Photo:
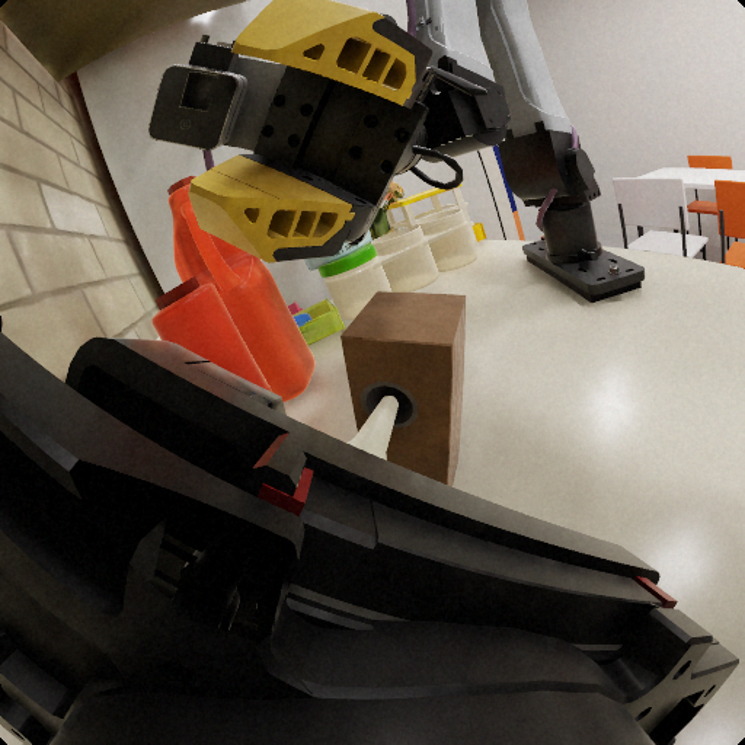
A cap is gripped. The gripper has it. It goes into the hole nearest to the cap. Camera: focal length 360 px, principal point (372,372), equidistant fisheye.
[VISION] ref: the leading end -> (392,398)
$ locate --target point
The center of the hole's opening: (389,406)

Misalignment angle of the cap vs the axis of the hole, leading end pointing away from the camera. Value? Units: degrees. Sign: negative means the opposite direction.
-13
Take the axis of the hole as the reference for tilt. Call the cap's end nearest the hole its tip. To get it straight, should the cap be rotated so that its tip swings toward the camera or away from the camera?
Away from the camera
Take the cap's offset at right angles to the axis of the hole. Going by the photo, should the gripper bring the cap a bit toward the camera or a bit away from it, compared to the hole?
A bit away from the camera, 4.9 mm.
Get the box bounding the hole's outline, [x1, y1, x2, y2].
[365, 386, 413, 424]
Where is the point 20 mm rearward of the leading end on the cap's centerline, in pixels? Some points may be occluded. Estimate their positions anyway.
(372,441)
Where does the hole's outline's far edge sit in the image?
(382,421)
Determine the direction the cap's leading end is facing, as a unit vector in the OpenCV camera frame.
[0.38, -0.70, 0.60]
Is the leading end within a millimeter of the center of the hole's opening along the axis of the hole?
yes
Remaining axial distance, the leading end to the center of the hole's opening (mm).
0.7 mm
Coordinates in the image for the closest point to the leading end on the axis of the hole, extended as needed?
(388,407)
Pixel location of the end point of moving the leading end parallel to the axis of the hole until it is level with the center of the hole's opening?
(392,397)
